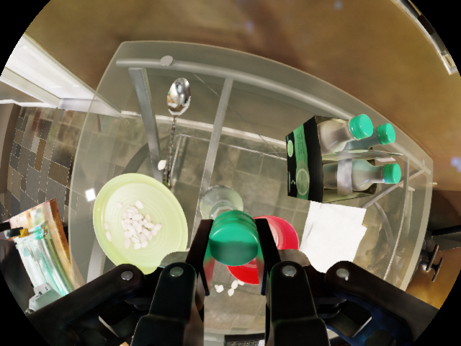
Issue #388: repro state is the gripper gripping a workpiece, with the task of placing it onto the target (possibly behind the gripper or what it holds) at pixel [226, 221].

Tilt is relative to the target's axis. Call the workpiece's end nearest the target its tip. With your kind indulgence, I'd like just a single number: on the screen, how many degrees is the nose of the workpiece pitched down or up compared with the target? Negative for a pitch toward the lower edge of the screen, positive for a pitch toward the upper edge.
+13°

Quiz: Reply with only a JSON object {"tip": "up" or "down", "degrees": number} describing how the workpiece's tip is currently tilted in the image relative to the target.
{"tip": "up", "degrees": 13}

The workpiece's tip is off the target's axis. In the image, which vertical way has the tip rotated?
Up

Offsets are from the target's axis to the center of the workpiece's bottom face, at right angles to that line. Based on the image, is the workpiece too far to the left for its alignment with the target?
No

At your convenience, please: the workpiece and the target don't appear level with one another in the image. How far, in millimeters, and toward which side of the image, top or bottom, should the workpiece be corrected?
Toward the bottom, 3.1 mm

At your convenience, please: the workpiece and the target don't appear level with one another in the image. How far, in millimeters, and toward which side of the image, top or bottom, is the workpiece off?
Toward the top, 3.1 mm

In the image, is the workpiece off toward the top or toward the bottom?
Top

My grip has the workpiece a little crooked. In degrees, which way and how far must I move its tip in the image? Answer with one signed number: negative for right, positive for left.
8°

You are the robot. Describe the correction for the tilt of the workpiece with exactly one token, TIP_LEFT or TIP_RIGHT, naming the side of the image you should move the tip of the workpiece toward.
TIP_LEFT

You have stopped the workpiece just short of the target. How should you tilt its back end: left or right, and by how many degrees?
Right, 8°
